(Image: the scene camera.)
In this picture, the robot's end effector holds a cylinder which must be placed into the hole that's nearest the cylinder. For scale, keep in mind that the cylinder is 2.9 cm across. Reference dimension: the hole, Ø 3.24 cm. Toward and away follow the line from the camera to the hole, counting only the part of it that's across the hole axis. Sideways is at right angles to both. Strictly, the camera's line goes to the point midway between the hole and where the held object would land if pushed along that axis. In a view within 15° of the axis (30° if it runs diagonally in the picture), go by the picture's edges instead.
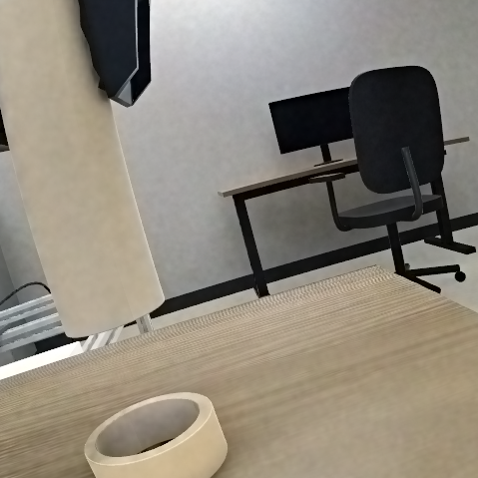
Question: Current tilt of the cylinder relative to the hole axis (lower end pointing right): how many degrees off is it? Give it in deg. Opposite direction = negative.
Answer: 0
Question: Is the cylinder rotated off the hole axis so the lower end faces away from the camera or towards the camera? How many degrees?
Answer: away, 1 degree
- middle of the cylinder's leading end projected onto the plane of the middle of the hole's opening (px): (155, 422)
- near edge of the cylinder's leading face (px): (119, 327)
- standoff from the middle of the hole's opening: 33.1 mm
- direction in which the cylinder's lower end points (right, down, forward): [0.22, 0.92, 0.33]
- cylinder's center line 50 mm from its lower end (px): (62, 136)
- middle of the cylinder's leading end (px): (115, 316)
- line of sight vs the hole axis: 67 degrees
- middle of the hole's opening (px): (146, 425)
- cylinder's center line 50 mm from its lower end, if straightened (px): (62, 137)
